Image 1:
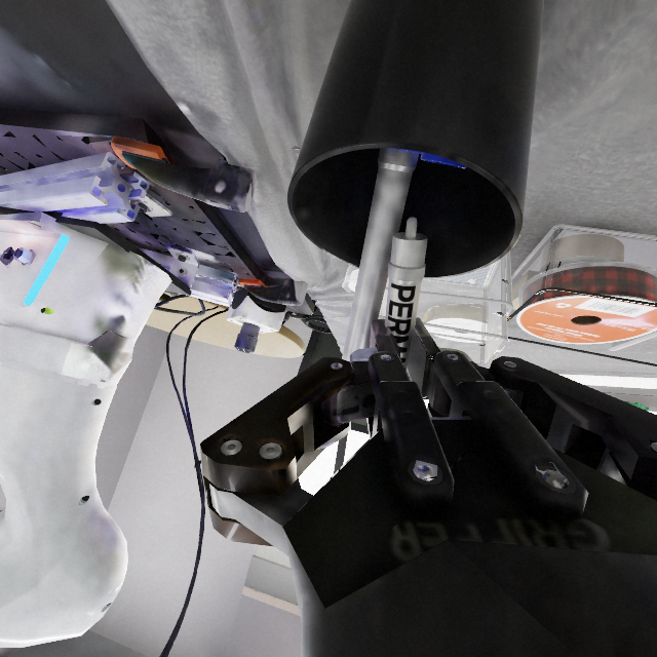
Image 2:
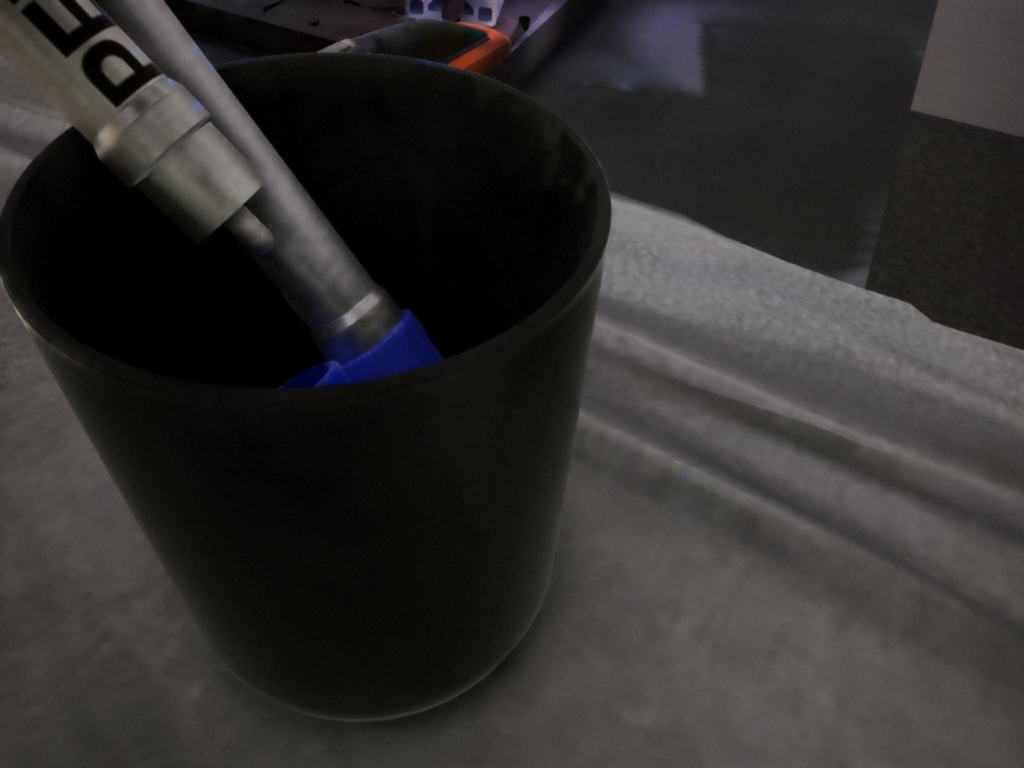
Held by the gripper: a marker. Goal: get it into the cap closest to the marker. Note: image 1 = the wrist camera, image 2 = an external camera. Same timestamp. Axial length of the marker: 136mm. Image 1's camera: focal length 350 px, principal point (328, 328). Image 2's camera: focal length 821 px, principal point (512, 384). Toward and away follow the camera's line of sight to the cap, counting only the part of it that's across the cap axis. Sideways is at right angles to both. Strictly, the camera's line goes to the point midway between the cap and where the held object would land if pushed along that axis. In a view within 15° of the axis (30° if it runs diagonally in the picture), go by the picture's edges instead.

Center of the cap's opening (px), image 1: (442, 164)
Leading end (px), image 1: (412, 216)
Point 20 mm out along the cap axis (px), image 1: (427, 216)
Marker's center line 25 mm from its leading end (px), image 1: (405, 277)
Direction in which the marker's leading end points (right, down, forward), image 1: [0.01, -0.88, -0.48]
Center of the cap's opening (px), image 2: (289, 392)
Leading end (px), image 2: (269, 251)
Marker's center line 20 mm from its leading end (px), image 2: (164, 144)
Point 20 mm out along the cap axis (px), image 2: (212, 288)
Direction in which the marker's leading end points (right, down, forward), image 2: [0.62, 0.68, 0.38]
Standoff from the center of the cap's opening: 20 mm
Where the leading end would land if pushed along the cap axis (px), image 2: (347, 361)
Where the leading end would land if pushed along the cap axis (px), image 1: (428, 160)

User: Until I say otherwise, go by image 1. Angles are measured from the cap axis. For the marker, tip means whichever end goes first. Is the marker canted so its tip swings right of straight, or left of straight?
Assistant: Left

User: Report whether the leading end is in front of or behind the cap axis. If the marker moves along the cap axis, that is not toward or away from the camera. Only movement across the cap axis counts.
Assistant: In front

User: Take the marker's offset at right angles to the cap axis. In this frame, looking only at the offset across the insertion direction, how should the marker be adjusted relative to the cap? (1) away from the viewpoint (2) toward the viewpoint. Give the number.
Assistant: 1

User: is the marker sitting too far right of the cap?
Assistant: no

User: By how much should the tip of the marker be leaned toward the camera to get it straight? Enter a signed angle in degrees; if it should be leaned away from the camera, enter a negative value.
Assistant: -5°

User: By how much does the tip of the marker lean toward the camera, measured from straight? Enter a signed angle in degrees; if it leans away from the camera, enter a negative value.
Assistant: 5°

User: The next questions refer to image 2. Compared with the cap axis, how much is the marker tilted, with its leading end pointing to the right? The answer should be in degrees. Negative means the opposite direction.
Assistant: +10

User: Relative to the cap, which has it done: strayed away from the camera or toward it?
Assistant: toward
